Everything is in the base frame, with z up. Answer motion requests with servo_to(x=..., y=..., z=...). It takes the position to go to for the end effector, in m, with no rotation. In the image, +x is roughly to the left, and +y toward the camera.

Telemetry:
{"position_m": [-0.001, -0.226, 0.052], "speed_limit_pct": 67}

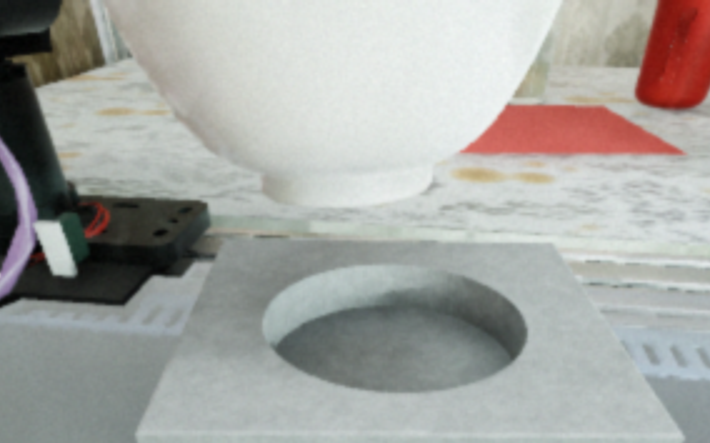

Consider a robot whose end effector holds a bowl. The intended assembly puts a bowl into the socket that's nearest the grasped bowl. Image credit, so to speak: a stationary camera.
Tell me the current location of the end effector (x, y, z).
[-0.001, -0.226, 0.052]
